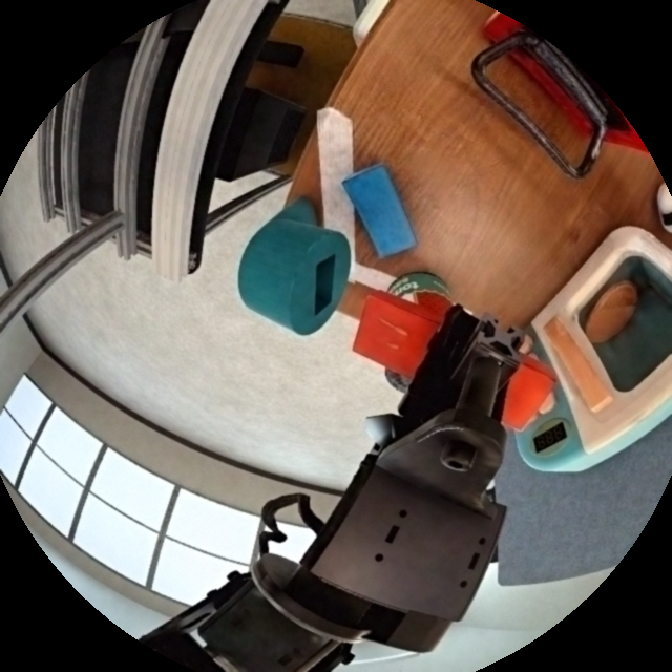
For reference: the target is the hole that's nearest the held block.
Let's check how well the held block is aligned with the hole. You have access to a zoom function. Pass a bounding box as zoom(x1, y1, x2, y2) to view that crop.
zoom(220, 160, 620, 560)
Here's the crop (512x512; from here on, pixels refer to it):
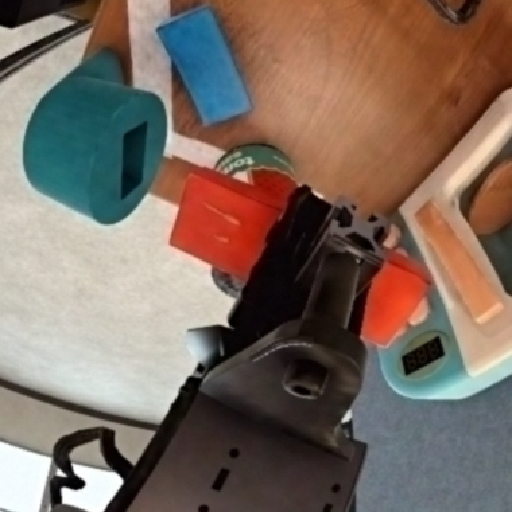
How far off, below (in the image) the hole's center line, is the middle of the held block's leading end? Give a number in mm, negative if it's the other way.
8.0
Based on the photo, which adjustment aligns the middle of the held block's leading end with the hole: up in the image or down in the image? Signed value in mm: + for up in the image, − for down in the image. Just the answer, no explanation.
8.0
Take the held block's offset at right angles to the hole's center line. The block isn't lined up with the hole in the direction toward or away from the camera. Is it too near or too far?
Too near
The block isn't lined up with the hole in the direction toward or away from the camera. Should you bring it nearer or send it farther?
Farther
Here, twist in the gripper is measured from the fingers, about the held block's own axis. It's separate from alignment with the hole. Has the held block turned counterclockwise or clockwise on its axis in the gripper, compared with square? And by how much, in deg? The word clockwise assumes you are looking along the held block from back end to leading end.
clockwise, 26 degrees
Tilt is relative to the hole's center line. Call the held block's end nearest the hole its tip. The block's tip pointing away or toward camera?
away
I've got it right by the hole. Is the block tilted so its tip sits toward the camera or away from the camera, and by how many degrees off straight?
Tip away from the camera, 2°
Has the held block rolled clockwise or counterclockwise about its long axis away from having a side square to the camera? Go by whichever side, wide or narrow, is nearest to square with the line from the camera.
counterclockwise
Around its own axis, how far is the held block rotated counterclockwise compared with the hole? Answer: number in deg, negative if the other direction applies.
-17
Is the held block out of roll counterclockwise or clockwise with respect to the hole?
clockwise
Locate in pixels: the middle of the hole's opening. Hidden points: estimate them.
[133, 161]
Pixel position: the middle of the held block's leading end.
[185, 204]
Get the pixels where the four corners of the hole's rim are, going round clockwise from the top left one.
[123, 134], [147, 120], [142, 182], [120, 200]
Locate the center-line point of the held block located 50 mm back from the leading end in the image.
[315, 263]
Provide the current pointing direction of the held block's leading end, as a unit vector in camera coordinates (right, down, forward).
[-0.84, -0.40, 0.37]
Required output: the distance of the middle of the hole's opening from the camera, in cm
13.2 cm
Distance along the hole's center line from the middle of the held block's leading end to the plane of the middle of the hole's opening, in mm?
28.9 mm
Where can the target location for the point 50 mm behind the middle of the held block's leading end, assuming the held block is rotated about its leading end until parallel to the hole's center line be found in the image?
[315, 262]
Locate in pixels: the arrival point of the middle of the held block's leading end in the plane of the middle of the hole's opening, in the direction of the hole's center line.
[119, 176]
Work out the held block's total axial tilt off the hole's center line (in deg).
2 degrees
